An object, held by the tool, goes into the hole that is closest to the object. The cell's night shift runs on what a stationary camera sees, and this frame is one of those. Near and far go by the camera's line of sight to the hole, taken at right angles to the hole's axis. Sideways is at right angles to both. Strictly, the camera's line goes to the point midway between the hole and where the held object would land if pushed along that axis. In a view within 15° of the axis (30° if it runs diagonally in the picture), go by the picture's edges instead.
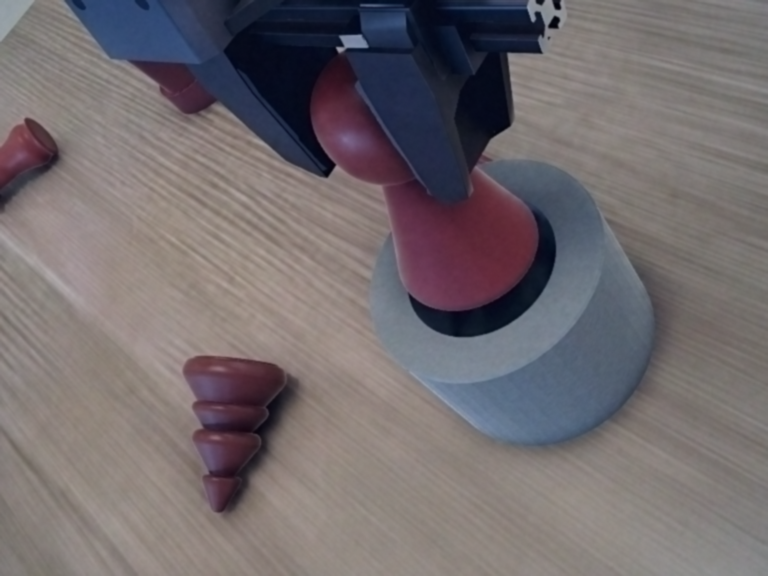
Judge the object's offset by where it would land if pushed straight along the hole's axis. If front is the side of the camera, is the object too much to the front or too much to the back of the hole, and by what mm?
Too much to the back, 2.4 mm.
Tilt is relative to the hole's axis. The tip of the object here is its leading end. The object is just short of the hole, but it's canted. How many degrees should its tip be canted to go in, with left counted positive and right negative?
-8°
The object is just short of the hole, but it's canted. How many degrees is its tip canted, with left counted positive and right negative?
+8°
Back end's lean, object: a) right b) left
a
